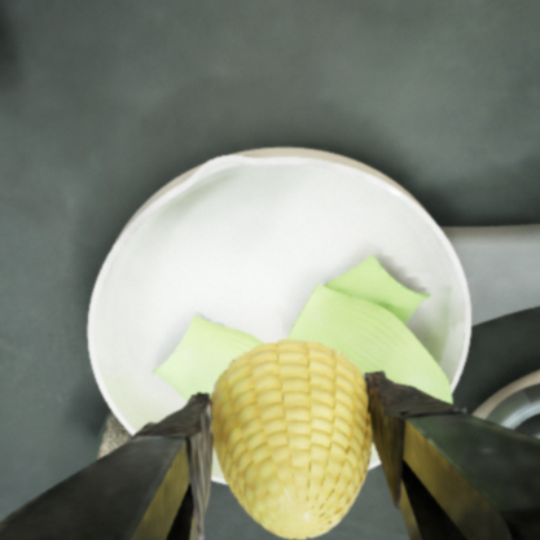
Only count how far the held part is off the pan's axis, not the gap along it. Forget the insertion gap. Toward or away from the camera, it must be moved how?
Away from the camera
